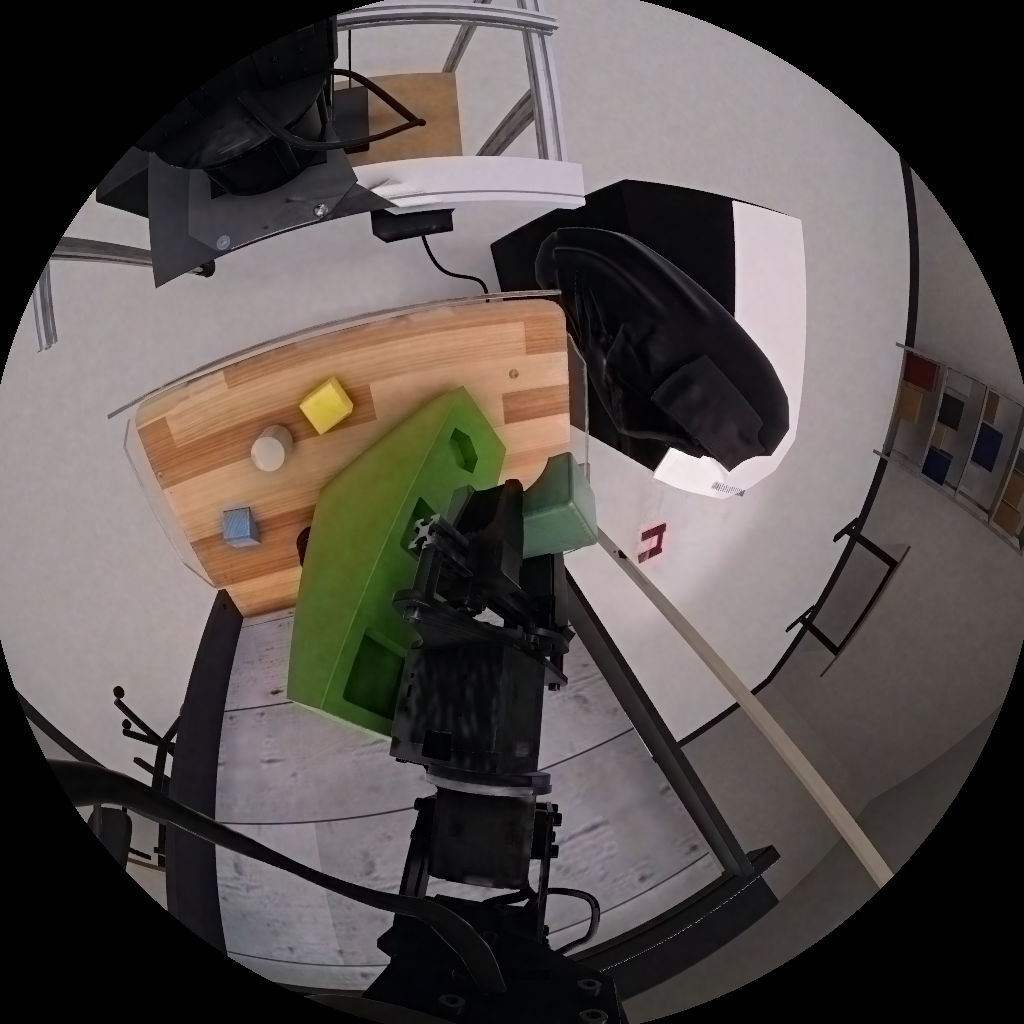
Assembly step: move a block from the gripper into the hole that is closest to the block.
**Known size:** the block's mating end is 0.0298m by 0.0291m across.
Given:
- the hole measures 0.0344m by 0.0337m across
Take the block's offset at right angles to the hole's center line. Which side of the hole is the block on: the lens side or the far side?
the lens side

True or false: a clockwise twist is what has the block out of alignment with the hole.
False

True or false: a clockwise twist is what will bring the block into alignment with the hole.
True
